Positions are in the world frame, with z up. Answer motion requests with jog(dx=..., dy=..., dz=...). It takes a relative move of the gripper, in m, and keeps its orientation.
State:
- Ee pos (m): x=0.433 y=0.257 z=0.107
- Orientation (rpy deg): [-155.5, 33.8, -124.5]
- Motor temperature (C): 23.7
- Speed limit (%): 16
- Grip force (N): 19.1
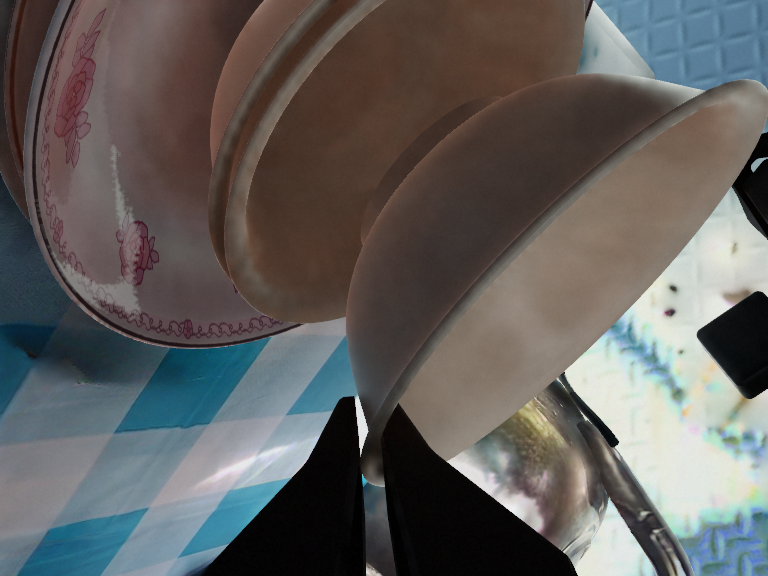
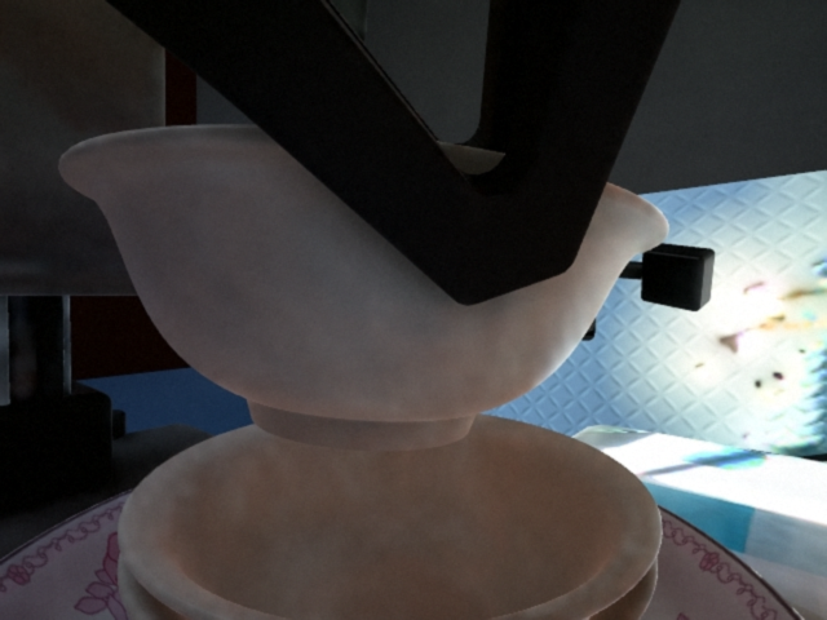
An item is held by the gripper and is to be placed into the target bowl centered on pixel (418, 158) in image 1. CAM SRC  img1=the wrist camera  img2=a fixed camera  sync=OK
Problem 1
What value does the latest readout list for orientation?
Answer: [-155.5, 33.8, -124.5]
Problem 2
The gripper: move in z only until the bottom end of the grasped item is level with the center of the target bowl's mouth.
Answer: jog(dx=0.000, dy=0.000, dz=-0.015)
